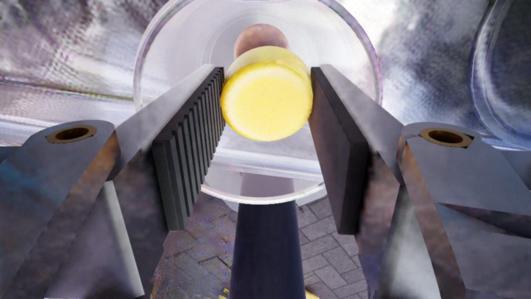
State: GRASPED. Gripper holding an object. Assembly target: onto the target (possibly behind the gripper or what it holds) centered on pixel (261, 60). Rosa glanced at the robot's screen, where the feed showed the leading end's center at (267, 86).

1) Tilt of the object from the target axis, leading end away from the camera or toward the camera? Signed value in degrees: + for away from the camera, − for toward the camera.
-7
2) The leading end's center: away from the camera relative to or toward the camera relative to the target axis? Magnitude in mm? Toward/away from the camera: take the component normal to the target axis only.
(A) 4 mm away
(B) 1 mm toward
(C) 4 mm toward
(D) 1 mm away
A
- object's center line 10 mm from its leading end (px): (267, 100)
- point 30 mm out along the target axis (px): (259, 89)
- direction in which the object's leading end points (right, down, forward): [0.01, -0.66, 0.75]
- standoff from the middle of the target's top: 17 mm
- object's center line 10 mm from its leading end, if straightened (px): (267, 97)
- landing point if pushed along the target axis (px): (267, 70)
